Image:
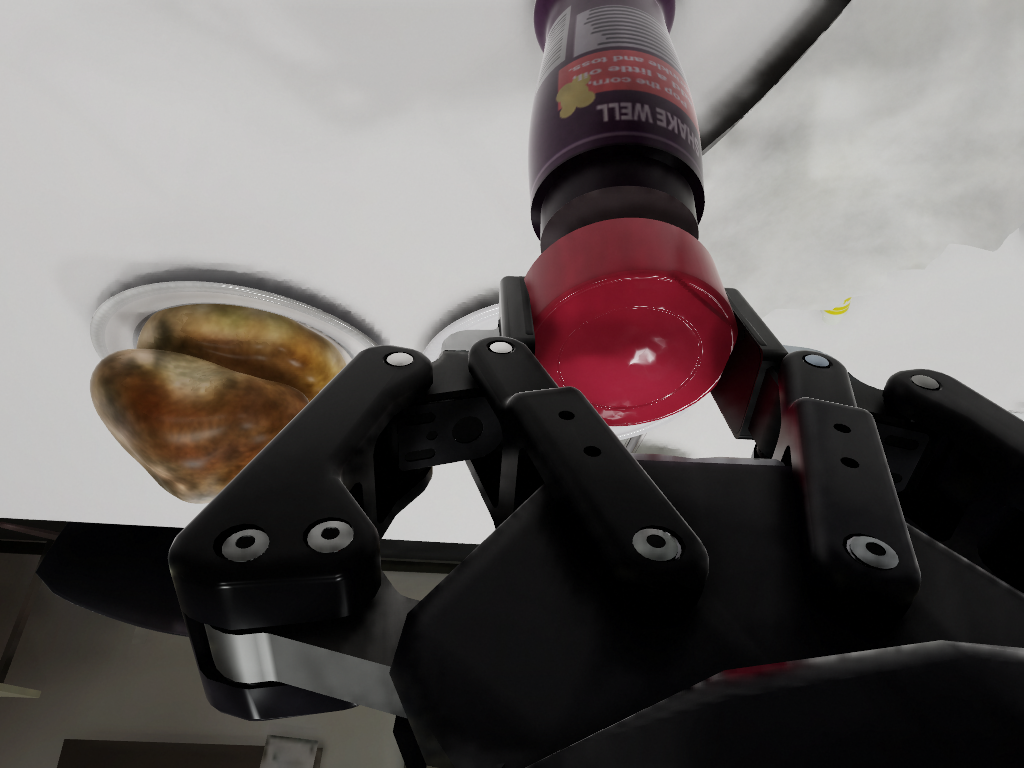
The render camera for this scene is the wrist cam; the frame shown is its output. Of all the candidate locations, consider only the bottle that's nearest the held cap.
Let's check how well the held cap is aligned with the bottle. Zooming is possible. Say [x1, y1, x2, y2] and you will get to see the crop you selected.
[460, 150, 800, 490]
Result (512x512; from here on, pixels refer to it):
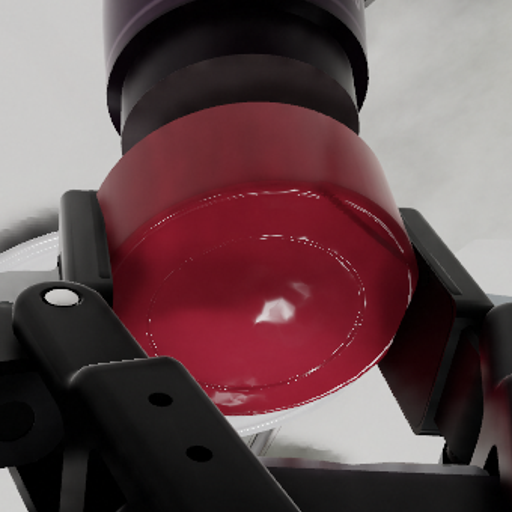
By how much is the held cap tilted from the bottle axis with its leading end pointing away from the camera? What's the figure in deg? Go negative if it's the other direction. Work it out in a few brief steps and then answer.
If it were straight, the held cap would be seen about 53° from end-on
It's seen about 41° from end-on
Its tail end leans 53 - 41 = 12° towards the camera, so its leading end points away from the camera
Answer: 12
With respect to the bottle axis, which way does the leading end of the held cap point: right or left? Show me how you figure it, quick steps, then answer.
Leading end at [236, 229]
20 mm back along its center line: [253, 314]
If it were straight, that would be at [243, 332]
The difference has a component of 11.4 px right
At about 6.58 px/mm, that's 11.4 / 6.58 = 1.7 mm
Its tail end leans asin(1.7 / 20) = 5° that way, so its leading end points left
Answer: Left
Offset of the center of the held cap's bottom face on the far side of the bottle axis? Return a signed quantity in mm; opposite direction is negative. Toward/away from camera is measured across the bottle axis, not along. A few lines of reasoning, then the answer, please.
Leading end at [236, 229], bottle at [238, 143]
Gap along the axis ≈ 21.2 mm
Pushed straight on, it lands at [231, 133]
Its miss has a component of 11.0 px towards the camera
Scale that way ≈ 3.85 px/mm
Offset = 11.0 / 3.85 = 2.9 mm
Answer: -2.9
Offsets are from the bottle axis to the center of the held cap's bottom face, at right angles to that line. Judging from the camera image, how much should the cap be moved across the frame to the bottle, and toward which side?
1.2 mm toward the right
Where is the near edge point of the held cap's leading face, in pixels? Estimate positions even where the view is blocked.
[225, 102]
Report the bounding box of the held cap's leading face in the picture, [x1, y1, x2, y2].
[87, 100, 389, 333]
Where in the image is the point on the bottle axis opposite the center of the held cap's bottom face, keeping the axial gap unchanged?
[244, 239]
